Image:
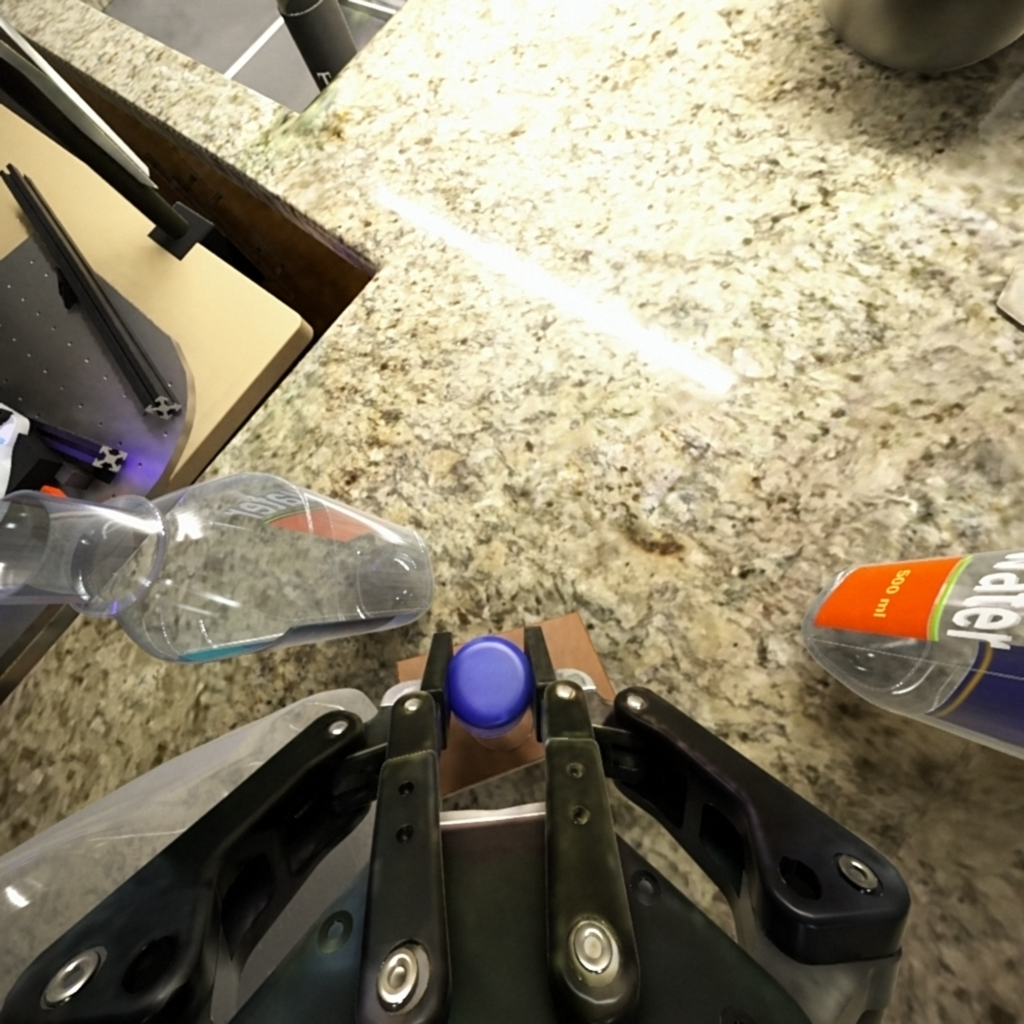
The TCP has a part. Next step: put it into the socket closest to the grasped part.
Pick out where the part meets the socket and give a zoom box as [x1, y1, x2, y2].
[420, 650, 580, 810]
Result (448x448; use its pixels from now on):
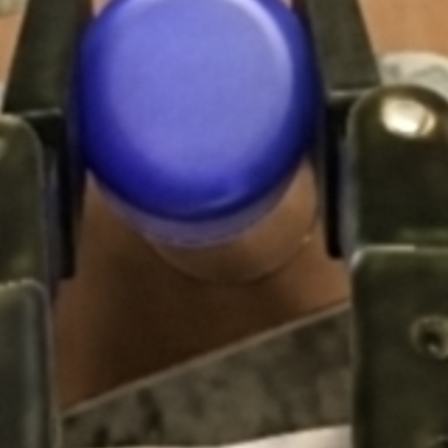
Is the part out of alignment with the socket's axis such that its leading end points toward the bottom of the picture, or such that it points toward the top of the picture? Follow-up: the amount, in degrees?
2.9 deg up
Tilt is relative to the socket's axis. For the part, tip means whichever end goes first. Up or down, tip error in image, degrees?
Up 2.9°
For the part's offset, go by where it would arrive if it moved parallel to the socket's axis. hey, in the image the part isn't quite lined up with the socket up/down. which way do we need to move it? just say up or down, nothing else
up
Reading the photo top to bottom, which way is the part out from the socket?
Toward the bottom
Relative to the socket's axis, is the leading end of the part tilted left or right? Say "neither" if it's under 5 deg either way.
neither
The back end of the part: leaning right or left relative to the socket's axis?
left
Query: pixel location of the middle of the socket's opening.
(227, 164)
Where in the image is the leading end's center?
(196, 115)
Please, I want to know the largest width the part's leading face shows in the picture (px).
246
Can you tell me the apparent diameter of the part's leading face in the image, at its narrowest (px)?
224
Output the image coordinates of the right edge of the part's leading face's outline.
(308, 117)
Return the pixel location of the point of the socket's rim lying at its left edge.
(126, 162)
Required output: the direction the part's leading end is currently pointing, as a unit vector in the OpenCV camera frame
[-0.04, 0.60, 0.80]
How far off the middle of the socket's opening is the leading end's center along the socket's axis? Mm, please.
Can't tell exactly from nearly end-on: about 26 to 47 mm. A look from the side would settle it.
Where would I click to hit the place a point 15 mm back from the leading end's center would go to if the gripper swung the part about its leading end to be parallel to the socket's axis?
(201, 84)
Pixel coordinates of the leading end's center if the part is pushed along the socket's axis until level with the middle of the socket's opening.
(187, 168)
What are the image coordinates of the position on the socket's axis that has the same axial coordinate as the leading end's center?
(243, 110)
